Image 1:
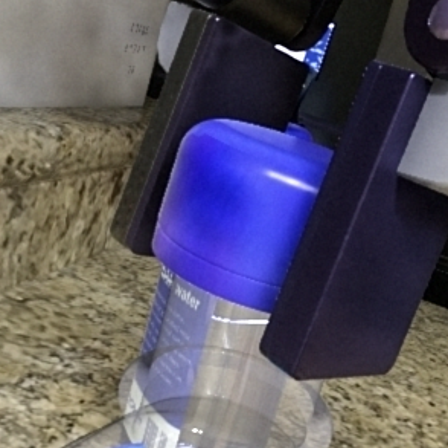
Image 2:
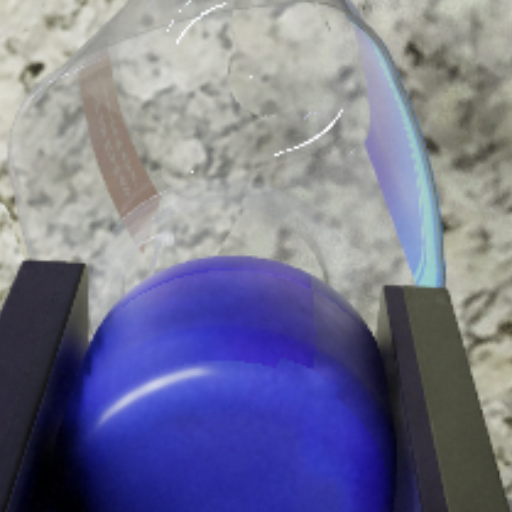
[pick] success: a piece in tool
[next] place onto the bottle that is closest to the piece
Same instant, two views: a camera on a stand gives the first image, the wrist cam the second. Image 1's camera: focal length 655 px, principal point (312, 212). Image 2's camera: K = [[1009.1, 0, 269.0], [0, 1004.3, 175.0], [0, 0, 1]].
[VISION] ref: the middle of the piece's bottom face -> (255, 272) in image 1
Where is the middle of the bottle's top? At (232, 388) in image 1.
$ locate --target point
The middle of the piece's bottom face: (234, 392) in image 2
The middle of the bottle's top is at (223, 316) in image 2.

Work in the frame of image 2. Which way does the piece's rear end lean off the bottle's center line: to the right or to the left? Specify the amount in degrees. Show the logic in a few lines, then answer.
Leading end at (234, 392)
10 mm back along its center line: (230, 449)
If it were straight, that would be at (231, 446)
The difference has a component of 1.1 px to the left
At about 10.9 px/mm, that's 1.1 / 10.9 = 0.1 mm
Its rear end leans asin(0.1 / 10) = 1° that way, so its leading end points to the right
Final answer: left, 1°

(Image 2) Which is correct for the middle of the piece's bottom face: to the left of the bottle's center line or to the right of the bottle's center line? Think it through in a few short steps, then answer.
Leading end at (234, 392), bottle at (223, 316)
Gap along the axis ≈ 18.3 mm
Pushed straight on, it lands at (239, 315)
Its miss has a component of 15.6 px to the right
Scale that way ≈ 8.44 px/mm
Offset = 15.6 / 8.44 = 1.8 mm
Final answer: right

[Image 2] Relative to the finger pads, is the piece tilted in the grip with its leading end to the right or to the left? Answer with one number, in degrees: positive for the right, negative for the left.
0

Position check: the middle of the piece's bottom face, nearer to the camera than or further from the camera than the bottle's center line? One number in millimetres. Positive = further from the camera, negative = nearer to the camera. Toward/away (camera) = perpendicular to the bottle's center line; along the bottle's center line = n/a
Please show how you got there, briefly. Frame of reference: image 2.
Image 2: leading end at (234, 392), bottle at (223, 316)
Image 1: leading end at (255, 272), bottle at (232, 388)
Let g be the gap along the axis, d the offset away from image 2's camera, and s the offset to the right in image 2
s ≈ 1.9 mm
In image 2 it looks 7.5 mm out along the axis: 0.42 g + 0.91 d - 0.02 s = 7.5
In image 1 it looks 16.6 mm out along the axis: 0.88 g + 0.35 d + 0.33 s = 16.6
Solving: g = 18.2 mm, d = -0.1 mm
Final answer: -0.1

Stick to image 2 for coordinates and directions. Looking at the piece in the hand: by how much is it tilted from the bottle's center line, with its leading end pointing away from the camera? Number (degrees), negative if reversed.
-2

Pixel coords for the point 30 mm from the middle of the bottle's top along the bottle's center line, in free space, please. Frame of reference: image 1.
(286, 201)

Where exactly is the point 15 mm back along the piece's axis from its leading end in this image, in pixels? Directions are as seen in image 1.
(286, 175)

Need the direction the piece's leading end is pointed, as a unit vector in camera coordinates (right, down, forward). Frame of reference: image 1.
[-0.31, 0.93, 0.20]

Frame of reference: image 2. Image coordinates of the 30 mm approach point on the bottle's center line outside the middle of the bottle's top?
(210, 457)

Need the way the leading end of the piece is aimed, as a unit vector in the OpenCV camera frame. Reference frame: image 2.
[0.01, -0.33, 0.95]

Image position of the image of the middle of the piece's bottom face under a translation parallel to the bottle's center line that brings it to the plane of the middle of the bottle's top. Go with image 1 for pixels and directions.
(223, 382)

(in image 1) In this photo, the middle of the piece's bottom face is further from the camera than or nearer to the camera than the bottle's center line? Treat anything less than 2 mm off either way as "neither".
neither

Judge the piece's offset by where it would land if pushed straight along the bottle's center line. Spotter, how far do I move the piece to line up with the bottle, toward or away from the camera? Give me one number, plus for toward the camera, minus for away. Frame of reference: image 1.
+1.1 mm

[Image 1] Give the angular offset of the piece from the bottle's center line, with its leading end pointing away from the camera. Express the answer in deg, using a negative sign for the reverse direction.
-1

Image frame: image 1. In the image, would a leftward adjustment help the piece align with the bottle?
No

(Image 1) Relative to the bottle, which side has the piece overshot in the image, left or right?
Left
